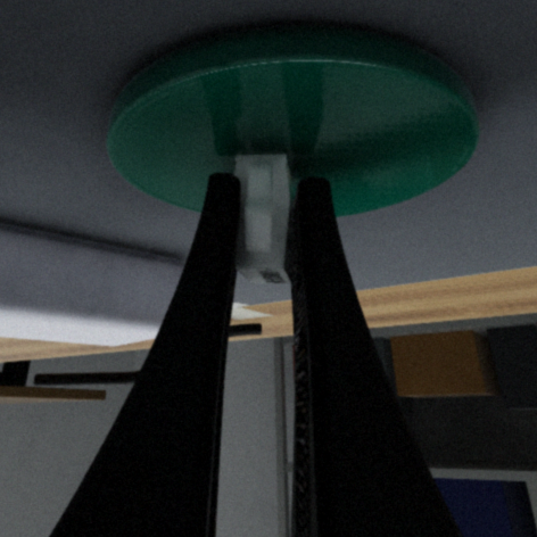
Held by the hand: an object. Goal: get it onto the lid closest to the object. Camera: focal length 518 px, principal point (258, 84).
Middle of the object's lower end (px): (266, 170)
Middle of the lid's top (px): (290, 163)
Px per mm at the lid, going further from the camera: 1.7
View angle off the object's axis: 71.0°
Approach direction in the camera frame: [-0.01, -0.84, 0.55]
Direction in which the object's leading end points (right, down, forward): [-0.01, -0.88, 0.48]
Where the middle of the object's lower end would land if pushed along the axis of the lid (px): (266, 165)

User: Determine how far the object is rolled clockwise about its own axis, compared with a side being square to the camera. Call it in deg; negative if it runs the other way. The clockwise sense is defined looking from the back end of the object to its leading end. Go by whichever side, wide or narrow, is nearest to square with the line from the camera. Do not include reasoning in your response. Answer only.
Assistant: -6.3

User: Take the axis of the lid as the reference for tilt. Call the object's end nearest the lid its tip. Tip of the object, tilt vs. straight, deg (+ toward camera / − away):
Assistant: 4.6°

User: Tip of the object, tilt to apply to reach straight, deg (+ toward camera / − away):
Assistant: -4.6°

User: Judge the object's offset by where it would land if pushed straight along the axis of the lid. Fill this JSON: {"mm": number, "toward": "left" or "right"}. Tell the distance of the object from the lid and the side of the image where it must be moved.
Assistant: {"mm": 5.8, "toward": "right"}

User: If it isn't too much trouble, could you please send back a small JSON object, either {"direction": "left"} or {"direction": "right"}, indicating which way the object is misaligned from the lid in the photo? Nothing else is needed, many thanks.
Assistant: {"direction": "left"}

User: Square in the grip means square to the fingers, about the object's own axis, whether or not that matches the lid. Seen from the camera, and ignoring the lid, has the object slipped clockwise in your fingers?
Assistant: No

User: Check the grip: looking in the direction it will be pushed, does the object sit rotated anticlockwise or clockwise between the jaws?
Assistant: It sits rotated anticlockwise between the jaws.

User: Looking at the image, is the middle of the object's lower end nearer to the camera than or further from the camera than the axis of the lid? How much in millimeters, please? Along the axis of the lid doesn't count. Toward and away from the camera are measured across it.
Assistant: 0.5 mm further
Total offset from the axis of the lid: 5.8 mm
